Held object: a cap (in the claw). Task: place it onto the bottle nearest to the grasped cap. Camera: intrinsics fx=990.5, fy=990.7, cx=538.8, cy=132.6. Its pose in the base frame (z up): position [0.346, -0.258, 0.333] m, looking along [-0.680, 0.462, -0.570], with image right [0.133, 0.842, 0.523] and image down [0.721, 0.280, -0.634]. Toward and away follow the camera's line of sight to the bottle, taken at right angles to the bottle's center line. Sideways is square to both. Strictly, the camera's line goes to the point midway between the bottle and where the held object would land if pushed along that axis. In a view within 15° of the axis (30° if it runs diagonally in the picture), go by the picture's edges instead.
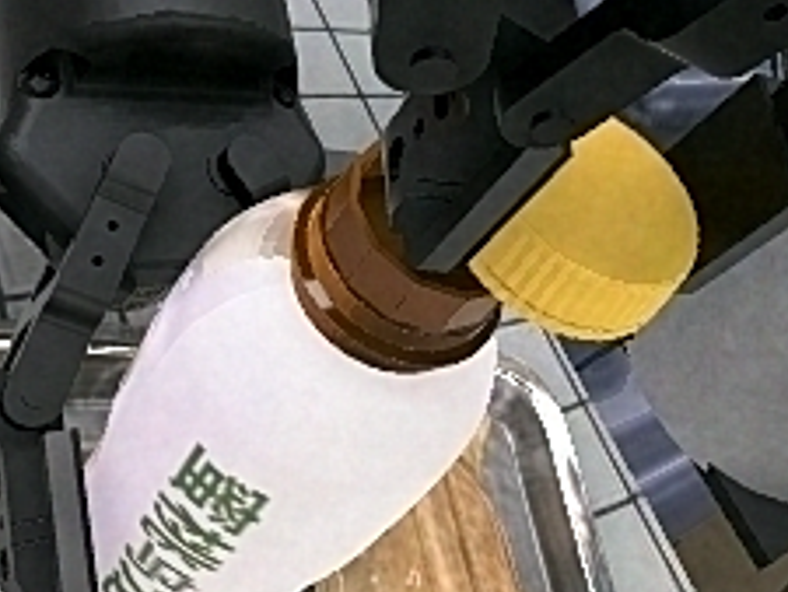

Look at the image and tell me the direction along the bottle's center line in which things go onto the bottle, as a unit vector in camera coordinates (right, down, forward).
[-0.52, 0.63, 0.57]

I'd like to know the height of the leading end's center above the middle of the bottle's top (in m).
0.010 m

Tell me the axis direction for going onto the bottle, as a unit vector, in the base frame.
[0.00, 0.00, -1.00]

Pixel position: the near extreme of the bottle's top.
(391, 265)

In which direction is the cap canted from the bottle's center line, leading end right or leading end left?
right

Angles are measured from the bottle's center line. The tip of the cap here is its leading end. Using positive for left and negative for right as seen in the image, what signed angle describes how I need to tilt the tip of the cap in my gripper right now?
3°

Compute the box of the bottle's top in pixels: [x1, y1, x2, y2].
[350, 133, 529, 299]

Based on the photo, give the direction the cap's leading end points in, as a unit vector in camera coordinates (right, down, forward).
[-0.47, 0.66, 0.59]

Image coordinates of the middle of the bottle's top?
(443, 211)

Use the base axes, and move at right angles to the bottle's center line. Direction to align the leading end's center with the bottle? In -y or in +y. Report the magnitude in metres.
-y, 0.015 m

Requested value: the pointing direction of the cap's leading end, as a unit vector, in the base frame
[0.02, 0.06, -1.00]

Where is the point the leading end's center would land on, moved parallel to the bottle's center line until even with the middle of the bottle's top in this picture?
(525, 269)

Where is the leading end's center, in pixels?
(556, 236)
